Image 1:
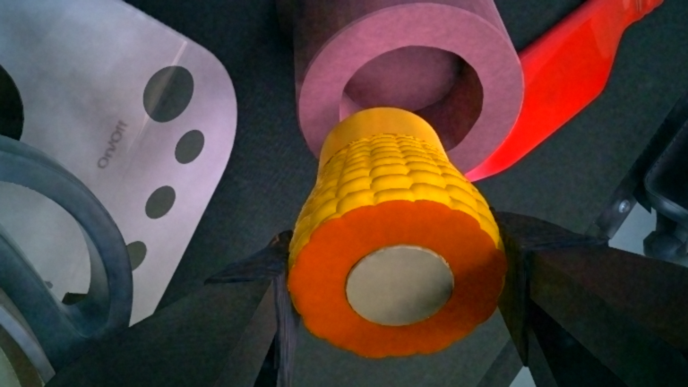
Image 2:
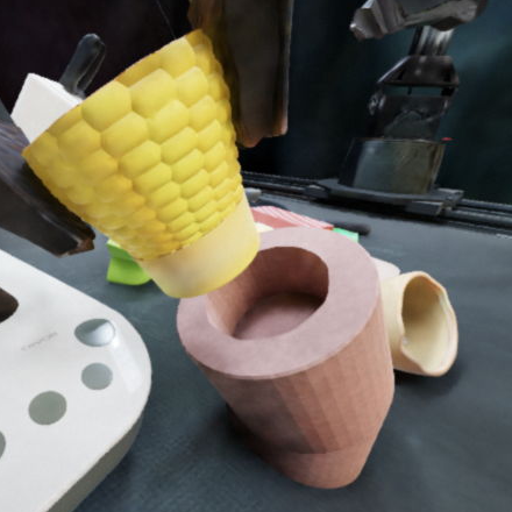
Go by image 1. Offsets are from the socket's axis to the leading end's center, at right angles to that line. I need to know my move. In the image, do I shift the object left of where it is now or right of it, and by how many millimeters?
Right of it, 8.7 mm
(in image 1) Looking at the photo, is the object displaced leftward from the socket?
Yes
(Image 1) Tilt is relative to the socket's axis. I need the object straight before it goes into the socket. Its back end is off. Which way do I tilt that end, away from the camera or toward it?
Away from the camera.
